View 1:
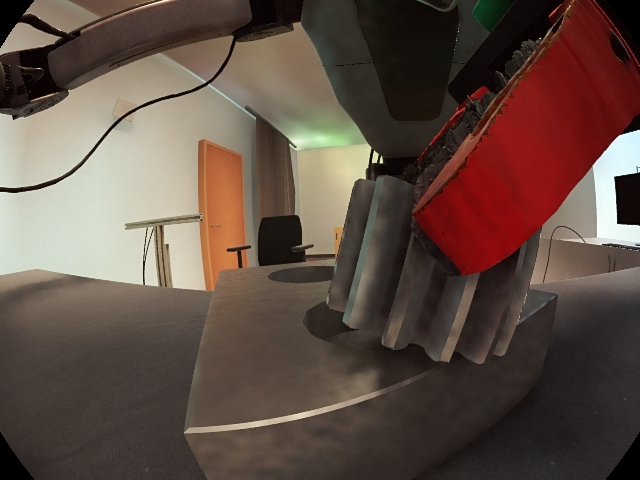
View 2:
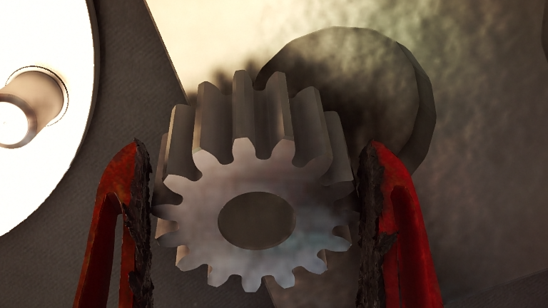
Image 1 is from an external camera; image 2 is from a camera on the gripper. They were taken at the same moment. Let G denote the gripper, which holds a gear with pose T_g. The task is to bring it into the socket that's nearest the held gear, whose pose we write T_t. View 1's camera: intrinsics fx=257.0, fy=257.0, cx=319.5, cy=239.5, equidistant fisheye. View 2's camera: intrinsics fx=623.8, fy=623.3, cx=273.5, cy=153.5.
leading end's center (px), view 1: (418,318)
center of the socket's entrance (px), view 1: (380,313)
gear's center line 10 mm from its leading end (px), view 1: (431,275)
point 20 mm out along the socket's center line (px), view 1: (379,247)
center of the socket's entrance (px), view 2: (340,123)
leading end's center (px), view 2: (253,148)
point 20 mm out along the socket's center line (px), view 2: (355,151)
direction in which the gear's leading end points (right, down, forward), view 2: [-0.05, -0.59, 0.81]
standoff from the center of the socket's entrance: 6 mm
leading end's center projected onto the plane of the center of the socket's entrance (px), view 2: (253,140)
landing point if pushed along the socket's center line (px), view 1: (416,342)

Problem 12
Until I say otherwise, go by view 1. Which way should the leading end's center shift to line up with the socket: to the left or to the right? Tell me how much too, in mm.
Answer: left, 10 mm

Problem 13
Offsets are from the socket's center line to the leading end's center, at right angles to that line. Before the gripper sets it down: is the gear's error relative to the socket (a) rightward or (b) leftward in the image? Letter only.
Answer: a

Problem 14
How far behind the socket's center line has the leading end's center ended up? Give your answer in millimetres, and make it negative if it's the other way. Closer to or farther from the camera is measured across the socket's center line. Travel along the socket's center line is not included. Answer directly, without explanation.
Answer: -19

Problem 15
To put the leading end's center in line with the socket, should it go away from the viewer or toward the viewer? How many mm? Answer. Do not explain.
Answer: away, 19 mm
